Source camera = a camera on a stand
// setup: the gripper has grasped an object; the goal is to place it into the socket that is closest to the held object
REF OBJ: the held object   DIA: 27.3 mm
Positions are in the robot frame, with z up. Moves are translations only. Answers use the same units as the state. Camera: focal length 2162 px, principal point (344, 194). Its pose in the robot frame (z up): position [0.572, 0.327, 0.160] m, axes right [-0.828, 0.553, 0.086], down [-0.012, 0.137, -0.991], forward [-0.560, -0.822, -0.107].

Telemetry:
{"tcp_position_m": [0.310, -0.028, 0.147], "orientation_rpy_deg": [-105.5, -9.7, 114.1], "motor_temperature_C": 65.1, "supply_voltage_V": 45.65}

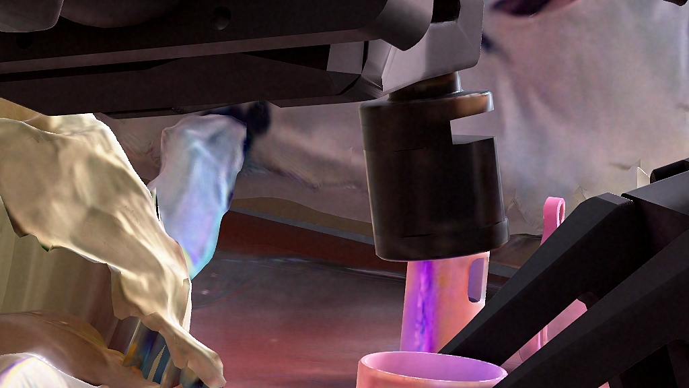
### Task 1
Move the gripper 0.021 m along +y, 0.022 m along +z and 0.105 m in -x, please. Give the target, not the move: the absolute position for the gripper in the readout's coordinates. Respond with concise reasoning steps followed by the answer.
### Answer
Now at [0.310, -0.028, 0.147]
Move by [-0.105, 0.021, 0.022]
x: 0.310 - 0.105 = 0.205
y: -0.028 + 0.021 = -0.007
z: 0.147 + 0.022 = 0.169
=> [0.205, -0.007, 0.169]
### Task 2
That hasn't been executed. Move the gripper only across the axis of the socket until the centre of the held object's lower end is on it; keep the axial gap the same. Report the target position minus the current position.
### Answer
[-0.001, -0.001, 0.000]
